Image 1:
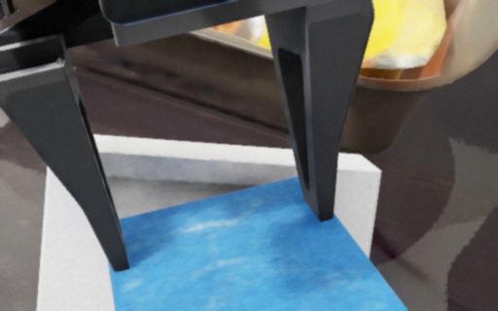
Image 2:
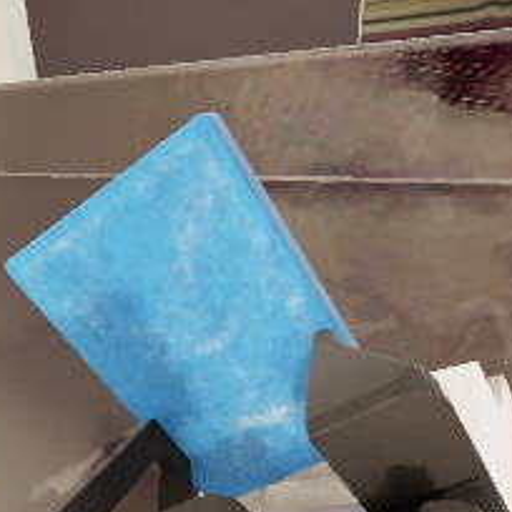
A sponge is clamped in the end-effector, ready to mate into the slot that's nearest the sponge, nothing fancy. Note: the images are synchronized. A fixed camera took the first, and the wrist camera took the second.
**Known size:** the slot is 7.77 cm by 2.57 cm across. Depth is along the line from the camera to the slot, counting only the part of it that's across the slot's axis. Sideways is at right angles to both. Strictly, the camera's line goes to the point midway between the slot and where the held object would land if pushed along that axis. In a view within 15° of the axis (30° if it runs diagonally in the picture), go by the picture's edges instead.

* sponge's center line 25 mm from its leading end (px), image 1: (222,251)
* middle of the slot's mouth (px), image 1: (208,215)
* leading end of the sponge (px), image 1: (210,223)
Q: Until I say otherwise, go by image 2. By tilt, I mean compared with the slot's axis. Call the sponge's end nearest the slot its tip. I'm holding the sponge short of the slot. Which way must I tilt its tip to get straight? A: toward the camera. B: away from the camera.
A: B
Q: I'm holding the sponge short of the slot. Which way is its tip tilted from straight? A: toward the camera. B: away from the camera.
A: A
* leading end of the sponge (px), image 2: (300,454)
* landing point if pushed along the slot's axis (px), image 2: (321,480)
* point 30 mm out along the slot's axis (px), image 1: (220,240)
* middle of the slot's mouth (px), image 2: (318,477)
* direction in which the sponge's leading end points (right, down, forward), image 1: [-0.19, -0.30, 0.93]
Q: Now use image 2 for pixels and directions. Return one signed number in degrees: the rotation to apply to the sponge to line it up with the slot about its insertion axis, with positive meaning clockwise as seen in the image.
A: 18
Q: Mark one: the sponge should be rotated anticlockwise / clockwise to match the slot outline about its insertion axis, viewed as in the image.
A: clockwise
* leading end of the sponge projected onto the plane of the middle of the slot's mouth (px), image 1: (204,211)
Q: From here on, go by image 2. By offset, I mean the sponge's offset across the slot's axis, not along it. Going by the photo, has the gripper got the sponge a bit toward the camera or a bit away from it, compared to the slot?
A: A bit toward the camera, 2.3 mm.
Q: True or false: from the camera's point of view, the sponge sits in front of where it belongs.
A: True
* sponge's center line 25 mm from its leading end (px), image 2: (263,404)
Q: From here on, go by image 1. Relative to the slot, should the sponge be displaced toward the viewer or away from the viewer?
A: Away from the viewer
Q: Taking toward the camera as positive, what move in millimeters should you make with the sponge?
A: -2.3 mm
